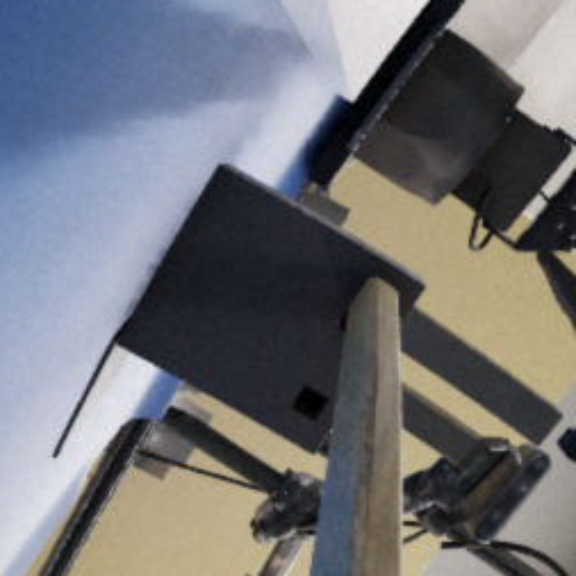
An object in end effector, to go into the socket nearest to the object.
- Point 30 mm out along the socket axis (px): (366, 333)

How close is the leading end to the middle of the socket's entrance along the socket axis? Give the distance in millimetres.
Unclear from nearly end-on: probably 0 to 10 mm. A side view would settle it.

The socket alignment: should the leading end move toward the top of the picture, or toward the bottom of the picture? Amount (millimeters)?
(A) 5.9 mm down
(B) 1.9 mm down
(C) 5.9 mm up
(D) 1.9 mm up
A

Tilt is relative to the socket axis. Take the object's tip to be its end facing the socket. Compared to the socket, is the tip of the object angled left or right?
Right.

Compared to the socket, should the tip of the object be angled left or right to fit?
Left.
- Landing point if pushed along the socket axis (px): (373, 301)
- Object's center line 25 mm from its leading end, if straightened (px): (375, 313)
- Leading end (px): (373, 302)
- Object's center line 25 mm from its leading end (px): (371, 326)
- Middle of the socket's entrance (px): (365, 318)
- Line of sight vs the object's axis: 17°

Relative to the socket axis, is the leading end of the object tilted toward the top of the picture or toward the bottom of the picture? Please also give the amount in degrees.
9° up
